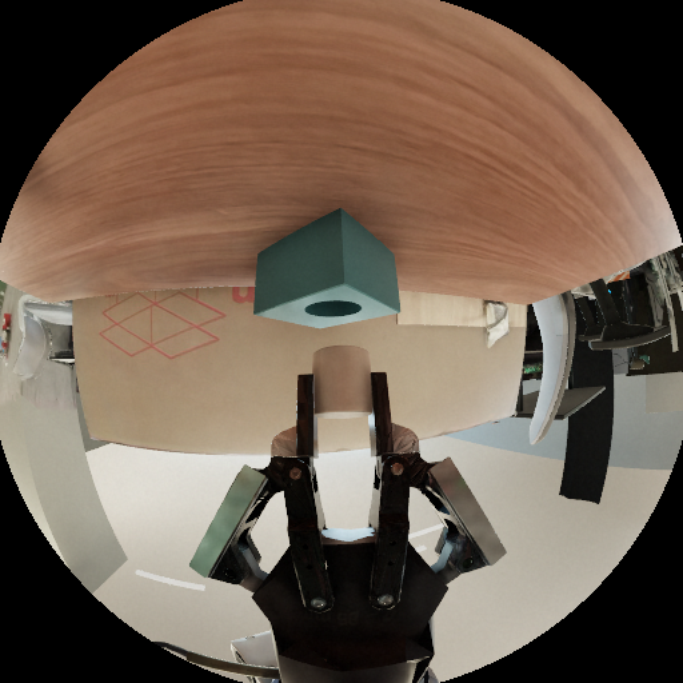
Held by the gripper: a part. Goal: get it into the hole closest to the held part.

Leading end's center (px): [341, 355]
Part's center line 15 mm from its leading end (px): [342, 385]
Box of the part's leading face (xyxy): [312, 344, 369, 365]
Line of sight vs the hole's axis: 74°
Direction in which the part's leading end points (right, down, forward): [-0.03, -0.92, 0.40]
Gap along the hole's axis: 0.025 m
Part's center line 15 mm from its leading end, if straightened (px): [342, 386]
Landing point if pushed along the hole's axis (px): [339, 307]
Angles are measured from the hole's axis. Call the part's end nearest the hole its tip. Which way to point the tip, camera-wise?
Toward the camera.
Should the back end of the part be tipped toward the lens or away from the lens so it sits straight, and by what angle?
Away from the lens, 15°
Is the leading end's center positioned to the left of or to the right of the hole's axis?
Right
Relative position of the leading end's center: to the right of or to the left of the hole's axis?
Right
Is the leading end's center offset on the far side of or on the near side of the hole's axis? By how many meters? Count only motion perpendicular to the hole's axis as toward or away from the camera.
Unclear from this view: somewhere between 0.008 m to the near side and 0.003 m to the far side. I'd look again from closer, or from another side.
